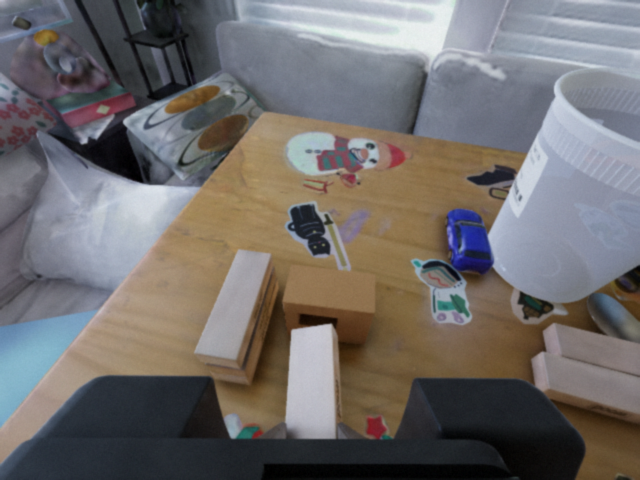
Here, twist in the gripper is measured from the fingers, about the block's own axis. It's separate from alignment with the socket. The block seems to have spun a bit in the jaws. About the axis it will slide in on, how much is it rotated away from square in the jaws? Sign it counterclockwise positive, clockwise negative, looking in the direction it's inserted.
17°
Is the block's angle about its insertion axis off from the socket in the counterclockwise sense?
Yes.
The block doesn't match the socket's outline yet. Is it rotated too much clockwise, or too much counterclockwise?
It's rotated too much counterclockwise.
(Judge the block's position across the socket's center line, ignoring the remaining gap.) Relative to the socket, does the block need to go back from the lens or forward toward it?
Back from the lens, 14.1 mm.
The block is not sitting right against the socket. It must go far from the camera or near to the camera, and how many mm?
Far from the camera, by 14.1 mm.
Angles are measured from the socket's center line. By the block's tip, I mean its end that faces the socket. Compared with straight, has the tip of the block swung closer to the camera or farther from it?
farther
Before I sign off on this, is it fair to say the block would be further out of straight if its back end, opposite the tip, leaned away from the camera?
No
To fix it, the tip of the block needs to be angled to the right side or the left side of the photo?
It needs to be angled to the right side.
